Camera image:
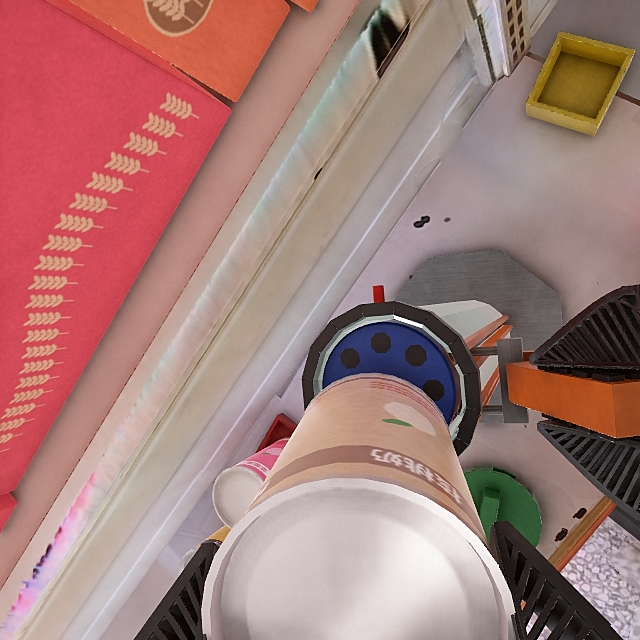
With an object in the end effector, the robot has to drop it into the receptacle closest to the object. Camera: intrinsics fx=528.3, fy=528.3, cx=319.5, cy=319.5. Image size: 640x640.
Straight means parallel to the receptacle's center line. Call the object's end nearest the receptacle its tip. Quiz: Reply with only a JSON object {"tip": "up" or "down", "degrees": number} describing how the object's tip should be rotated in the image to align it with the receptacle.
{"tip": "down", "degrees": 2}

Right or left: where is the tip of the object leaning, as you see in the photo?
left

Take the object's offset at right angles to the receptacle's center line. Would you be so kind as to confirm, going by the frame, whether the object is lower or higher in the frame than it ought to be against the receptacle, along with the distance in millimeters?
Lower, 18.5 mm

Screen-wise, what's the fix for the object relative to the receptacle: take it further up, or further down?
Take it further up on the screen.
